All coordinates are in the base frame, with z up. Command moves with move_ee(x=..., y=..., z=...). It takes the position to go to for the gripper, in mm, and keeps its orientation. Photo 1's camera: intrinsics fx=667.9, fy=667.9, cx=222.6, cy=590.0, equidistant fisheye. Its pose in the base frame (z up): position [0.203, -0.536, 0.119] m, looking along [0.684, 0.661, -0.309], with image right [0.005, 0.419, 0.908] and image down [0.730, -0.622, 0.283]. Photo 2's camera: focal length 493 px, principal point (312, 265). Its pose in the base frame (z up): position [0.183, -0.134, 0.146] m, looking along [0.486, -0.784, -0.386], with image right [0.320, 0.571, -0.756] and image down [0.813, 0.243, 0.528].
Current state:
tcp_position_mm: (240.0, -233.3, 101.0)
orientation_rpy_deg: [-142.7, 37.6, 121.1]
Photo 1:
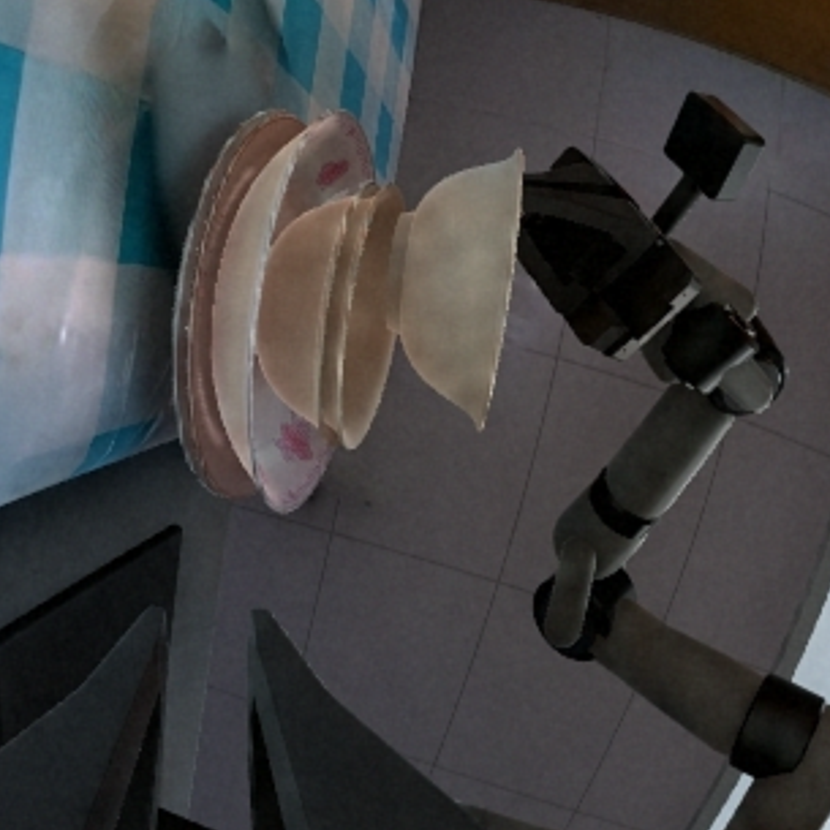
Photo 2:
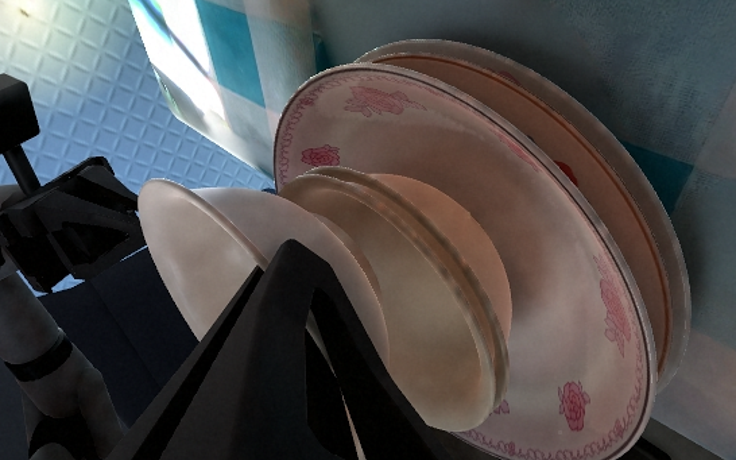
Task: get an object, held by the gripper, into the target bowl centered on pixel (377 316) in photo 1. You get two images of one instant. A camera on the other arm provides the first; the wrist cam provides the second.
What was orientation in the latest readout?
[-142.7, 37.6, 121.1]
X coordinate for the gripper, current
240.0
